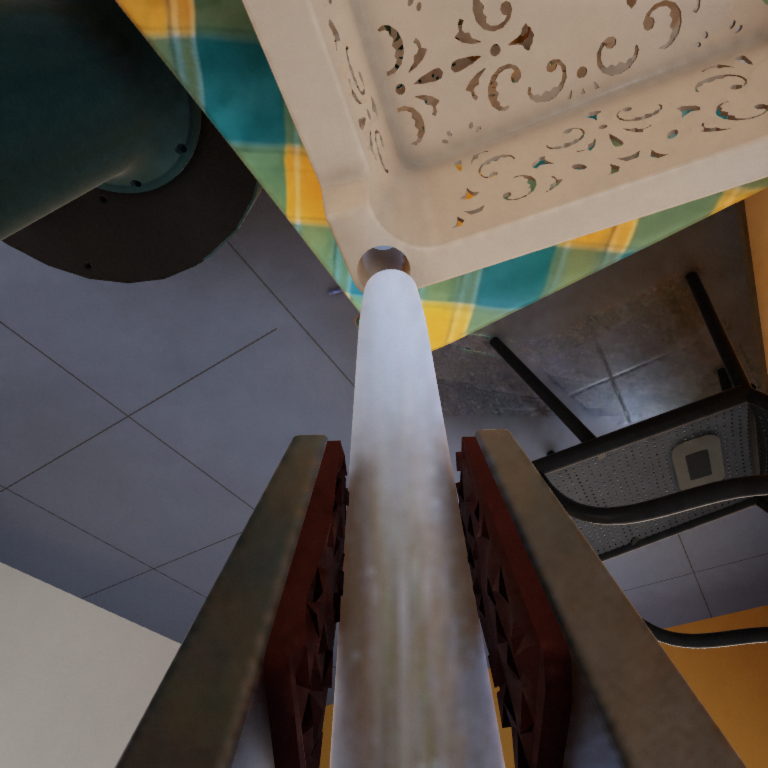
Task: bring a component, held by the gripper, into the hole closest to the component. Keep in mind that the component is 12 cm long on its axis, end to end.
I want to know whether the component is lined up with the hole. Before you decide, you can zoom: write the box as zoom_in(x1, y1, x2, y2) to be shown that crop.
zoom_in(280, 180, 510, 410)
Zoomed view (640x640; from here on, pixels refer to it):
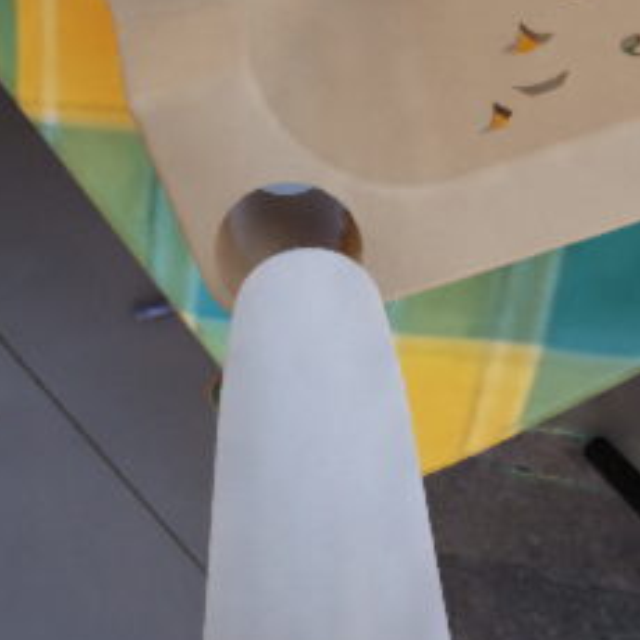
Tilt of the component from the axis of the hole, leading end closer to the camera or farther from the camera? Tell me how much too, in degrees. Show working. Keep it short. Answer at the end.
Leading end at [308, 316]
30 mm back along its center line: [317, 483]
If it were straight, that would be at [314, 492]
The difference has a component of 9.2 px closer to the camera
At about 9.75 px/mm, that's 9.2 / 9.75 = 0.9 mm
Its tail end leans asin(0.9 / 30) = 2° that way, so its leading end points farther from the camera
=> 2° farther
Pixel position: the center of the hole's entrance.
[288, 253]
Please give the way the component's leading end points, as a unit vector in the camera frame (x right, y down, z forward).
[-0.01, -0.61, 0.79]
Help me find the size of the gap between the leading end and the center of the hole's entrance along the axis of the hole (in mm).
14.6
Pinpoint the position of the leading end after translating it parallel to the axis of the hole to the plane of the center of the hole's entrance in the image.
[305, 251]
